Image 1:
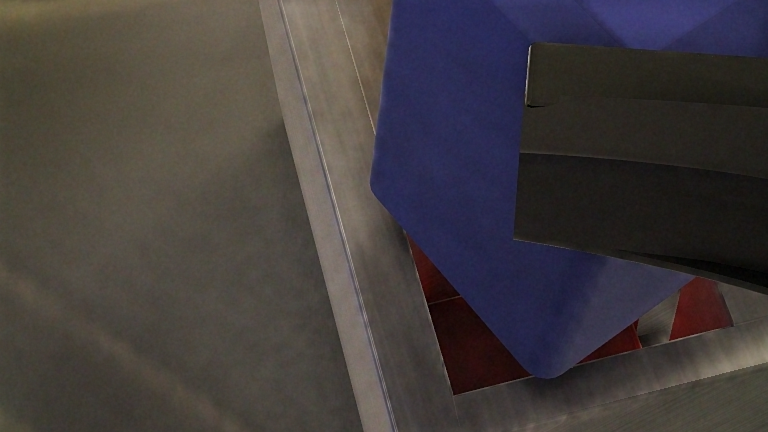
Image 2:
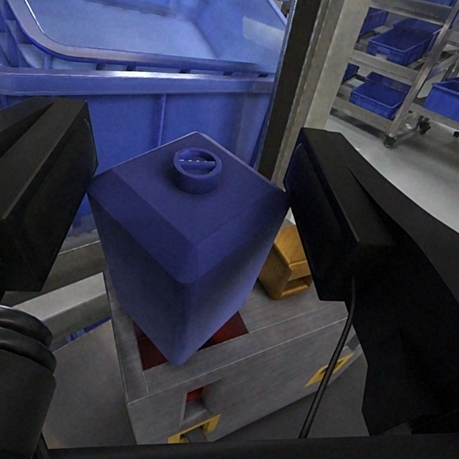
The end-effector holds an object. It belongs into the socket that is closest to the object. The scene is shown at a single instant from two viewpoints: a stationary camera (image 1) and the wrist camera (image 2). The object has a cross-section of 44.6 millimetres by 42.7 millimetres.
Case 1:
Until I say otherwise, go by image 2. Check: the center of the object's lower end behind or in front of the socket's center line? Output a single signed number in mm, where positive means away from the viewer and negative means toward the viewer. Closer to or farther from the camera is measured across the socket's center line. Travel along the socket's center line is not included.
-0.1
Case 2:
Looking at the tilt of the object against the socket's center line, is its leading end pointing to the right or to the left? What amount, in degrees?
1° left
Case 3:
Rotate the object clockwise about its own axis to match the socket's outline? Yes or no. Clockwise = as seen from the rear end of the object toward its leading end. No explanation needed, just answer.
yes
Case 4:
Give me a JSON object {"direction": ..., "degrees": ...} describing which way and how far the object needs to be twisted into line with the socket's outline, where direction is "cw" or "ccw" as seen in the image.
{"direction": "cw", "degrees": 24}
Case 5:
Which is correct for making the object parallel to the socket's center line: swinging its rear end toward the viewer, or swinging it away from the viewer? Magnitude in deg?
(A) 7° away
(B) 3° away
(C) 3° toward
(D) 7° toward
A
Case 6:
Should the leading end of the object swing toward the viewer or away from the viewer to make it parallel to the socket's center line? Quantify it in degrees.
7° toward
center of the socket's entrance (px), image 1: (549, 231)
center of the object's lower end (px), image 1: (551, 211)
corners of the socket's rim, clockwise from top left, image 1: (379, 144), (636, 83), (733, 325), (452, 395)
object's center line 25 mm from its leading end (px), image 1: (579, 125)
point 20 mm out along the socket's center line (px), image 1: (553, 167)
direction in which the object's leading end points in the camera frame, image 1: [-0.07, 0.49, 0.87]
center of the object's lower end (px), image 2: (183, 298)
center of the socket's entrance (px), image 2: (183, 306)
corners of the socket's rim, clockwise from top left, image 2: (123, 281), (212, 260), (248, 333), (143, 370)
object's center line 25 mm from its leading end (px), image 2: (186, 269)
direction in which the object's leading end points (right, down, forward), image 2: [-0.16, 0.62, 0.76]
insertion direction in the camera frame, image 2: [-0.15, 0.72, 0.68]
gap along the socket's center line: 7.2 mm
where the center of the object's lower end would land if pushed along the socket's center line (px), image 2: (182, 306)
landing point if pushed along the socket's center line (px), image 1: (549, 233)
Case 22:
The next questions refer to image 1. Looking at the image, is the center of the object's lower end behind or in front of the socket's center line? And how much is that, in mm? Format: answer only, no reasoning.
0.3 mm in front
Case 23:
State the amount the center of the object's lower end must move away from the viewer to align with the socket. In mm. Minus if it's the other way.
0.3
